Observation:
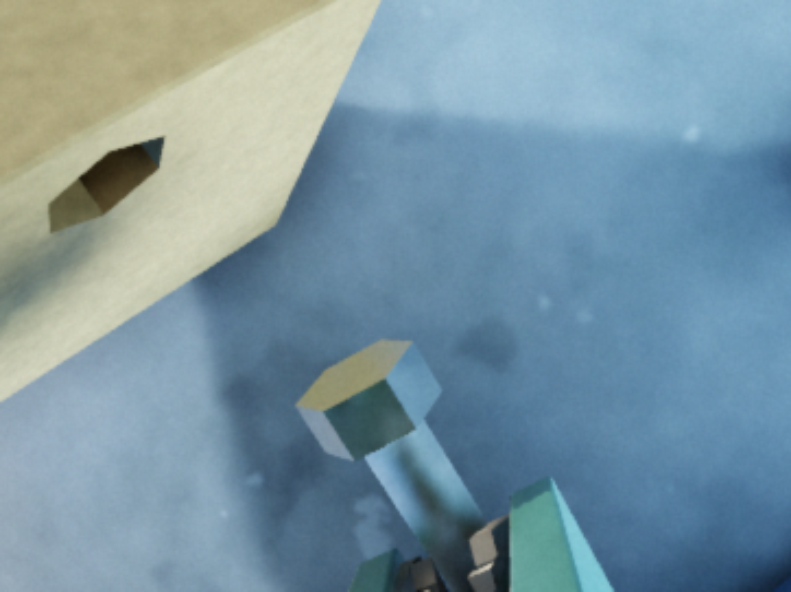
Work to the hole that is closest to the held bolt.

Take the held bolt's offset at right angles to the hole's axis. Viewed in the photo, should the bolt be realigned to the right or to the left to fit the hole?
Left
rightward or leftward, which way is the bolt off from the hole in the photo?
rightward
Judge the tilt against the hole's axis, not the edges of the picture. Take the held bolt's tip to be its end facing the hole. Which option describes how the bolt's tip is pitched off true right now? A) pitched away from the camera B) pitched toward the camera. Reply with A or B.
B
